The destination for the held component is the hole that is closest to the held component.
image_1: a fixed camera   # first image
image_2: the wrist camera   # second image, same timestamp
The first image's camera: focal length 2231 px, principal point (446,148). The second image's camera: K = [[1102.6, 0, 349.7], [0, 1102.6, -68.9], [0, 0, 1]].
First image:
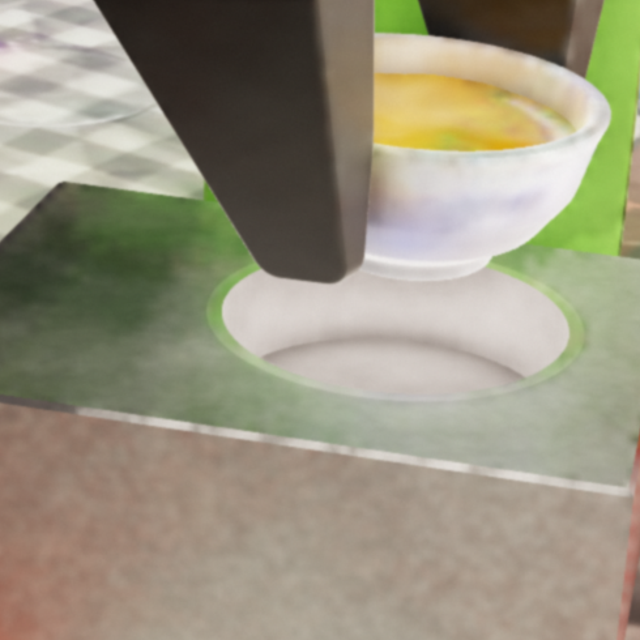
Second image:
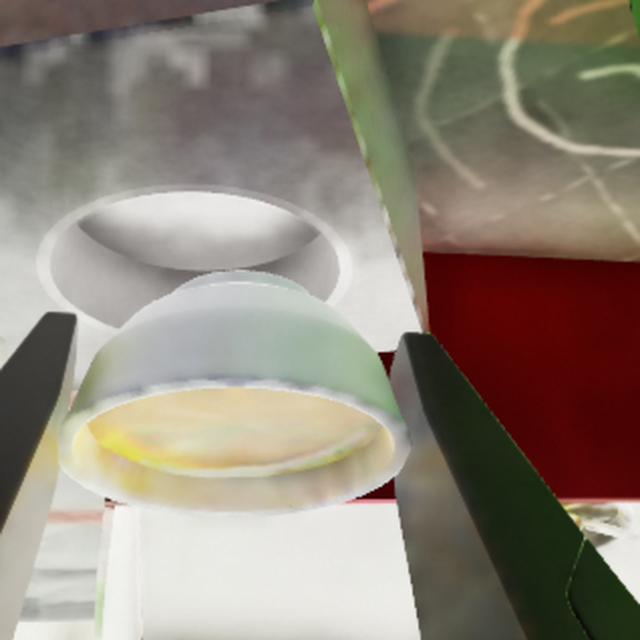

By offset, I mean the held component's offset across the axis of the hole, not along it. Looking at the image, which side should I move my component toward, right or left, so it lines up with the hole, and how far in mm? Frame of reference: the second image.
Left, 6 mm
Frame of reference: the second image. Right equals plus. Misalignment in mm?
6 mm
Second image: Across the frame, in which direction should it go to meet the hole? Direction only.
left
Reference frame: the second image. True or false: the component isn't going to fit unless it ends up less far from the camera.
False
